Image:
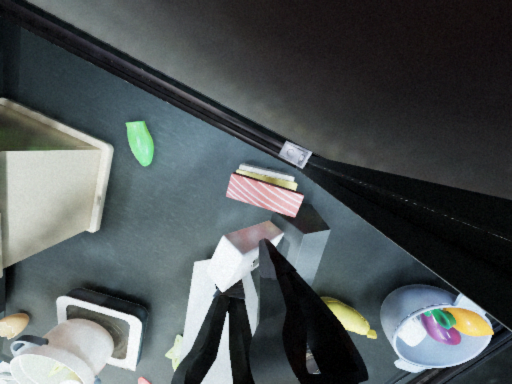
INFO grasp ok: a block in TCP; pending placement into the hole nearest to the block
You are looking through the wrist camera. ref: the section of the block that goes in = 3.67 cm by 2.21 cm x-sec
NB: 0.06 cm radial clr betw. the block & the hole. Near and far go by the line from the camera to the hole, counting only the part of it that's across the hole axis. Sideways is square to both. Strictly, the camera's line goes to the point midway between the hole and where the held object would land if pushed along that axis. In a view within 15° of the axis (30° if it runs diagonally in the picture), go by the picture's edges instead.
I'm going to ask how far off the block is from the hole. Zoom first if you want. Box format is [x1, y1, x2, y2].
[170, 190, 300, 320]
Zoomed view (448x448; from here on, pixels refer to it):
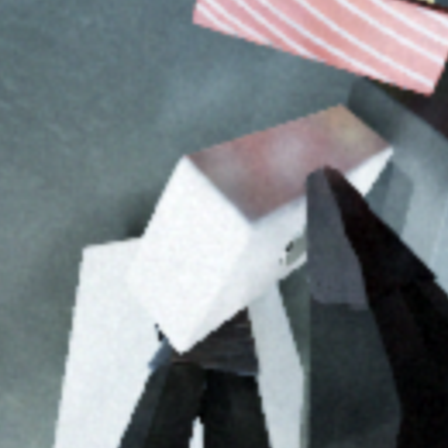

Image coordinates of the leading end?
(340, 169)

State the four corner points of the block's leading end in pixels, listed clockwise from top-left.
(341, 102), (396, 147), (339, 236), (290, 189)

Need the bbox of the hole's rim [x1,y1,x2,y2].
[346, 140, 415, 287]

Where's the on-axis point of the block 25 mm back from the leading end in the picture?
(297, 192)

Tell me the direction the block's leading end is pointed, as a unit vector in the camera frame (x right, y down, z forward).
[0.54, -0.01, 0.84]

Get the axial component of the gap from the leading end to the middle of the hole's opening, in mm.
10.4 mm

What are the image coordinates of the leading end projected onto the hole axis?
(351, 218)

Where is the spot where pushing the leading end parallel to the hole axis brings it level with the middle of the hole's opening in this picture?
(366, 165)

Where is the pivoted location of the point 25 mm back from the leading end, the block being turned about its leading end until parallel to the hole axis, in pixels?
(270, 182)

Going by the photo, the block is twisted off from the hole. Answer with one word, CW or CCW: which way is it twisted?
CW

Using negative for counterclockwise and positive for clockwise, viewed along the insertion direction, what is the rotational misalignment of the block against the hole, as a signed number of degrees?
+13°

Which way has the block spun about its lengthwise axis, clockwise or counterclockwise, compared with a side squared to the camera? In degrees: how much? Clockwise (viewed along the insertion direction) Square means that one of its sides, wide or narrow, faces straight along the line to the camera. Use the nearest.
Counterclockwise, 26 degrees

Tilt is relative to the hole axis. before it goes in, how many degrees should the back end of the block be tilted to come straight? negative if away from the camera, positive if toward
-25°

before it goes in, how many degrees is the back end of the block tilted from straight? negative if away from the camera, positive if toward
+25°

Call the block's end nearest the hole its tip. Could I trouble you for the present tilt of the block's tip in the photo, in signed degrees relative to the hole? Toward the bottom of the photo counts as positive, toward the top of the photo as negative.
-11°

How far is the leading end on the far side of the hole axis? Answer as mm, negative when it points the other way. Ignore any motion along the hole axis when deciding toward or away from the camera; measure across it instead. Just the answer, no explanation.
0.5

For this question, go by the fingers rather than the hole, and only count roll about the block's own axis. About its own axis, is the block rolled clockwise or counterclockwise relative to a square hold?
Counterclockwise
